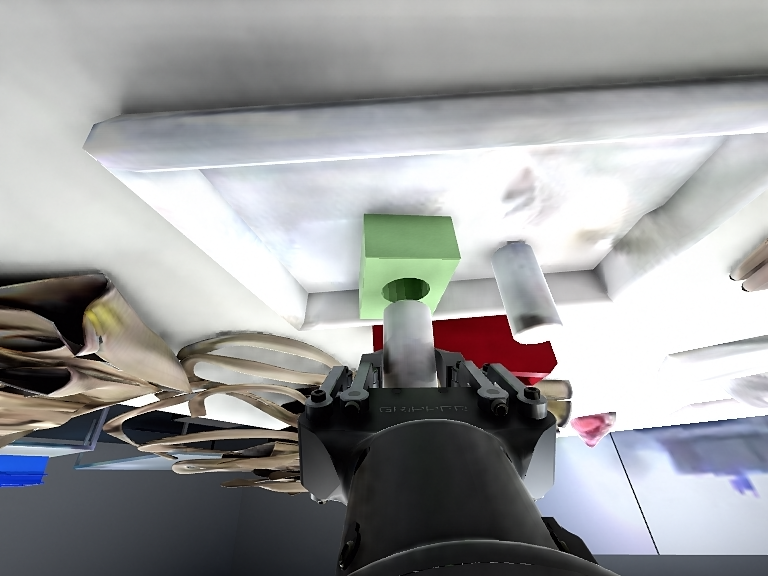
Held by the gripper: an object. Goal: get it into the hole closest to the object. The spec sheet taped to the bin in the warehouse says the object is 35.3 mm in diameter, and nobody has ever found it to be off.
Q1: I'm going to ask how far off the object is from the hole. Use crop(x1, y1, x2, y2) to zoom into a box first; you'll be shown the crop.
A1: crop(310, 260, 470, 420)
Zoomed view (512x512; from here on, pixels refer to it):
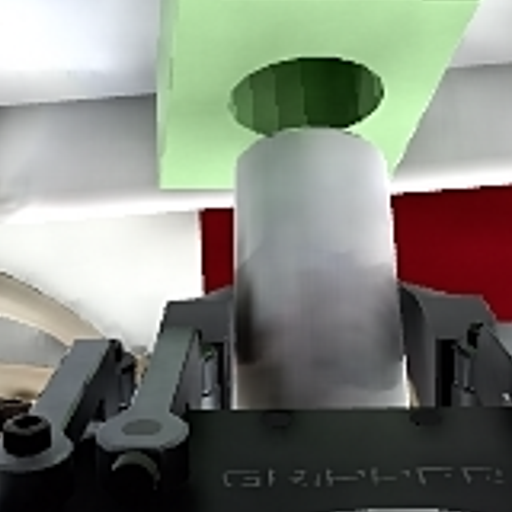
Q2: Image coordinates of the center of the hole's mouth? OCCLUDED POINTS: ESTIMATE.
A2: (306,100)
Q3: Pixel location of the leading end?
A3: (309,159)
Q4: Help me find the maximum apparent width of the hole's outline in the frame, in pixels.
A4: 158 px
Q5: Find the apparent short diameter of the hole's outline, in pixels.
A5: 81 px
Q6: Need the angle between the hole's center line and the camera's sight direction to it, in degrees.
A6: 59.1 degrees
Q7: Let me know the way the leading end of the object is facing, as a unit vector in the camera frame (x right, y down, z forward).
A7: [-0.01, -0.85, 0.53]
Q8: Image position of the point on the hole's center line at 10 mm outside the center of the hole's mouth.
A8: (310,135)
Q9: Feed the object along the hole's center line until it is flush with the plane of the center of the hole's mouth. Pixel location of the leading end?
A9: (303,104)
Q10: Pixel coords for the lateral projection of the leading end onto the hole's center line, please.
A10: (312,155)
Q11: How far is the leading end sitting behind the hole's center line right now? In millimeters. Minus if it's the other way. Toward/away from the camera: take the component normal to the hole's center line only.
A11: 1.8
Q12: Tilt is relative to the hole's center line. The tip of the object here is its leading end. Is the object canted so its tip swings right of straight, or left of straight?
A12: Right
